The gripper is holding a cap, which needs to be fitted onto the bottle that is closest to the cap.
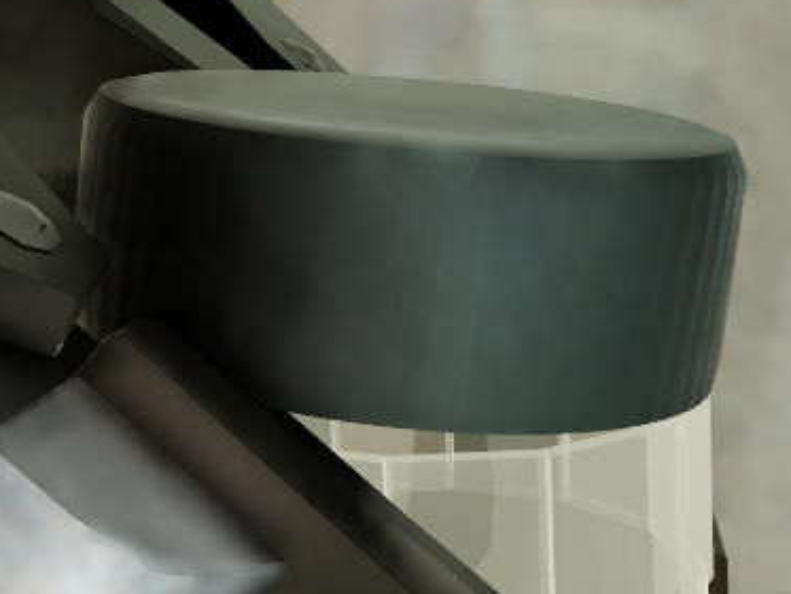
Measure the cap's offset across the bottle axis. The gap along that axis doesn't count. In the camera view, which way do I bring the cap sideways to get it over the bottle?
To the right

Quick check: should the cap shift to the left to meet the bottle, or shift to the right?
It should shift to the right.

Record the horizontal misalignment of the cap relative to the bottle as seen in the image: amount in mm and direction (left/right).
2.4 mm left

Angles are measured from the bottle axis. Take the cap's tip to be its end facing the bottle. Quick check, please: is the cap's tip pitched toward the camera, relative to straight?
No

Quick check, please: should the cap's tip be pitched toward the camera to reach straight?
Yes

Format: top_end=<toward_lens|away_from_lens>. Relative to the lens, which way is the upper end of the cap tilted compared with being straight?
top_end=toward_lens

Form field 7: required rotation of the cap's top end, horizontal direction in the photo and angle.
Left, 8°
